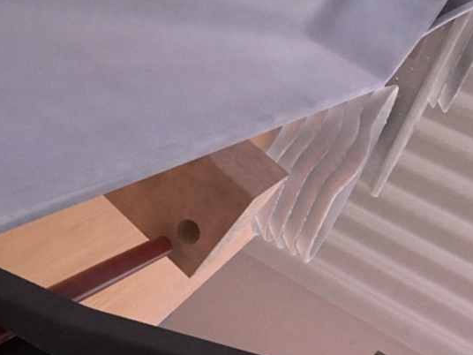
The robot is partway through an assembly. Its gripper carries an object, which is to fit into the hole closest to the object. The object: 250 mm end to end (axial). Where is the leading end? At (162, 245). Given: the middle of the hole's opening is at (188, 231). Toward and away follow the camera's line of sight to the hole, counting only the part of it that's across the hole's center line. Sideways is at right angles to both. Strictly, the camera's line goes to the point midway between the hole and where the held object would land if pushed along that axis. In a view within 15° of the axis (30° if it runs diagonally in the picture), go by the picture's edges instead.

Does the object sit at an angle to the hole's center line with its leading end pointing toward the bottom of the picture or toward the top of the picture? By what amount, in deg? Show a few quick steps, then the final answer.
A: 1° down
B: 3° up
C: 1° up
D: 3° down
Leading end at (162, 245)
30 mm back along its center line: (108, 272)
If it were straight, that would be at (111, 278)
The difference has a component of 6.5 px toward the top of the picture
At about 3.8 px/mm, that's 6.5 / 3.8 = 1.7 mm
Its back end leans asin(1.7 / 30) = 3° that way, so its leading end points toward the bottom of the picture
Answer: D
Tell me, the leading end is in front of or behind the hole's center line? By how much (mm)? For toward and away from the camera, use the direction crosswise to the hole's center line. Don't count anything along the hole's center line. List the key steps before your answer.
Leading end at (162, 245), hole at (188, 231)
Gap along the axis ≈ 2.4 mm
Pushed straight in, it lands at (166, 243)
Its miss has a component of 24.6 px away from the viewer
Scale that way ≈ 2.76 px/mm
Offset = 24.6 / 2.76 = 8.9 mm
Answer: behind, 8.9 mm
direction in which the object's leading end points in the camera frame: [0.46, -0.08, 0.89]
